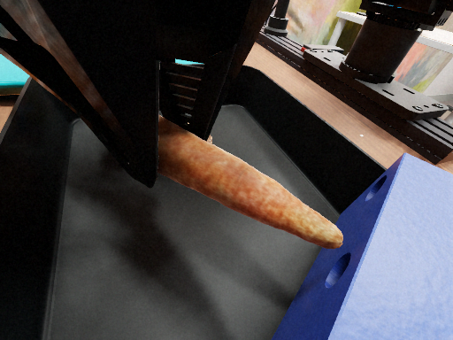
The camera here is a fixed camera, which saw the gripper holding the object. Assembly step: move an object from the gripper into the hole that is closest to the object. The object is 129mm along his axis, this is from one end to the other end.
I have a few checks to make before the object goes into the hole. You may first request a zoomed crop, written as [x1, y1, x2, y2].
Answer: [230, 110, 430, 310]
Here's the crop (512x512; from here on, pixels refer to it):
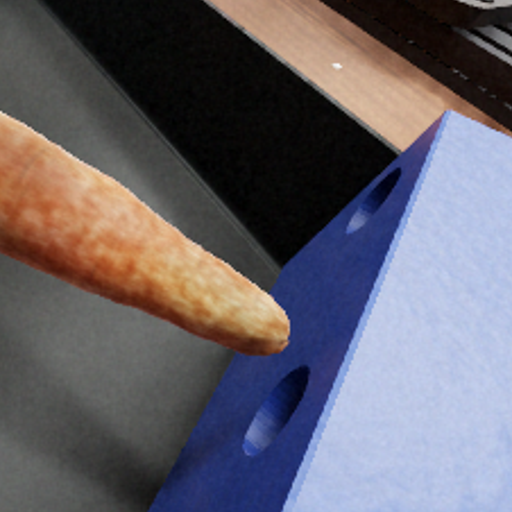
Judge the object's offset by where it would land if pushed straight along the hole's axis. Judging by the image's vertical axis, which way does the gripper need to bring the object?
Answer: Down
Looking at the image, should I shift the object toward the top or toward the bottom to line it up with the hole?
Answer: Shift it toward the bottom of the image.
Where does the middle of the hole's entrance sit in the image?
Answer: (275, 409)
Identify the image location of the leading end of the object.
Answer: (289, 343)
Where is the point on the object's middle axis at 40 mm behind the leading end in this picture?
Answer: (22, 199)
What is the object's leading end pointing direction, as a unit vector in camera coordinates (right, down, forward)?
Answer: [0.82, 0.42, -0.38]
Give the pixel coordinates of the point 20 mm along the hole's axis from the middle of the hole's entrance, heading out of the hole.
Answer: (139, 307)
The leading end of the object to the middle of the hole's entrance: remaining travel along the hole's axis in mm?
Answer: 3.2 mm
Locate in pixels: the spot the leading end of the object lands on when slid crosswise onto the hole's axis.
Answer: (251, 392)
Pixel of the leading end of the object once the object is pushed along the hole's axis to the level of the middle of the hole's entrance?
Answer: (314, 360)
